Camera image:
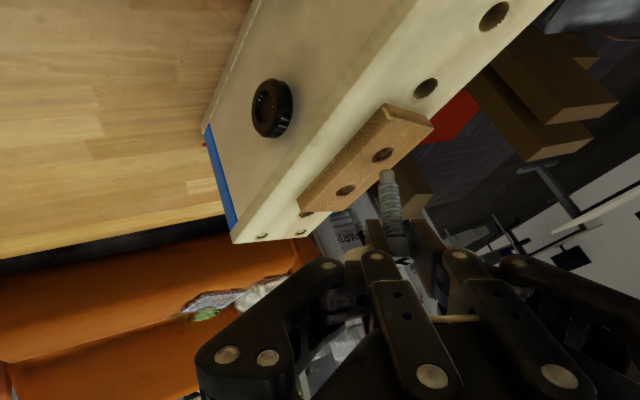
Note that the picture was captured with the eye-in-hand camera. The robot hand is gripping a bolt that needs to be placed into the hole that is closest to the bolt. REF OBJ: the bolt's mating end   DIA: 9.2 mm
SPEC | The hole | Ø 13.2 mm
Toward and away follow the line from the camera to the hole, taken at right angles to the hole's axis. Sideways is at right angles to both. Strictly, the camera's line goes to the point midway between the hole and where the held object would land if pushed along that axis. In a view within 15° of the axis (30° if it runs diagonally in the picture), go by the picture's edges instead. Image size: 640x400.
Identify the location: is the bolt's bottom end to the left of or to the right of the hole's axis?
left
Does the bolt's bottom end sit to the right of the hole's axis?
no
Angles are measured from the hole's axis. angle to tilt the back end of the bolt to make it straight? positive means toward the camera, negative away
-10°
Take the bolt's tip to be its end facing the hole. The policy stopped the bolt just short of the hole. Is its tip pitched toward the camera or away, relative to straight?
Its tip is pitched away from the camera.
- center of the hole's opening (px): (382, 155)
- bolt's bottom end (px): (386, 172)
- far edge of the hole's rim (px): (385, 159)
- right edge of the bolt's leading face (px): (393, 170)
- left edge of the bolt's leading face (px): (379, 174)
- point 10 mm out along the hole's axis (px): (390, 169)
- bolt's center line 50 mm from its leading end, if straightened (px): (430, 252)
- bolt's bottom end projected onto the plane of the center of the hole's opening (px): (378, 157)
